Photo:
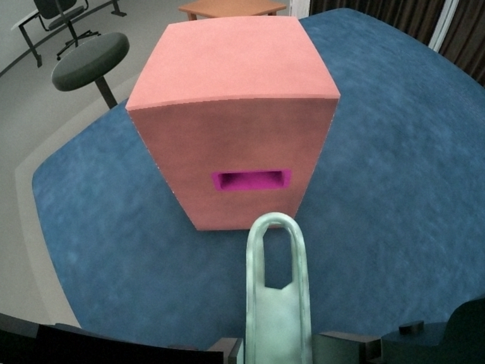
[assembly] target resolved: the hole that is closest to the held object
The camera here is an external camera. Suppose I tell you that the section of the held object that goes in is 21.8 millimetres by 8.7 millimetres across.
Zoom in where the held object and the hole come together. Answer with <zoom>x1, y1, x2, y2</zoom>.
<zoom>140, 84, 420, 364</zoom>
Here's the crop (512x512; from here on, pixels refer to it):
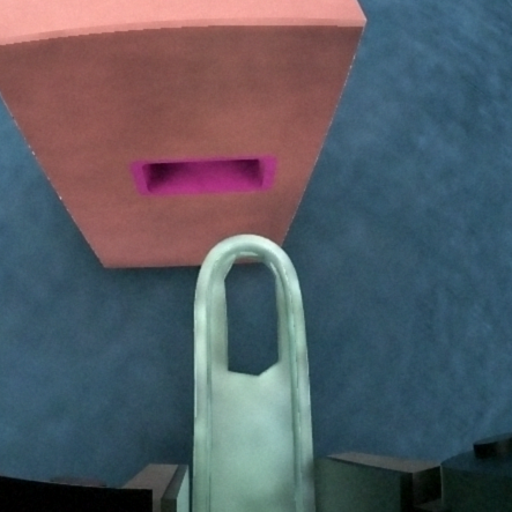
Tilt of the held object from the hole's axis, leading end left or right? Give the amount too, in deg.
1.2° right
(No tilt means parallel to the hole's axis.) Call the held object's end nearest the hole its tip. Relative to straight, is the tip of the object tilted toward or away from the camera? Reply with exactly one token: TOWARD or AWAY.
AWAY
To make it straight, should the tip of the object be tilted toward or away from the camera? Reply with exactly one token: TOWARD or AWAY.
TOWARD
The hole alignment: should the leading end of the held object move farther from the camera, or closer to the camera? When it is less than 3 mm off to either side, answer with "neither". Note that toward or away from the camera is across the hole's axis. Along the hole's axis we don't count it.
Closer
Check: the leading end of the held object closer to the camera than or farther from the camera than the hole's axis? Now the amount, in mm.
9.0 mm farther
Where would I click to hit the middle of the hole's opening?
(204, 177)
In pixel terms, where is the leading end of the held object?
(244, 240)
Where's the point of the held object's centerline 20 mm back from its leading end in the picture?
(249, 331)
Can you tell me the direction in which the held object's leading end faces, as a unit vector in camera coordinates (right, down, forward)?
[0.00, -0.85, 0.53]
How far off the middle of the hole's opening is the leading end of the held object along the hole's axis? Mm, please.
11.2 mm
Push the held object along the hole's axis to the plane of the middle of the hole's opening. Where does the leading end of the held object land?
(239, 194)
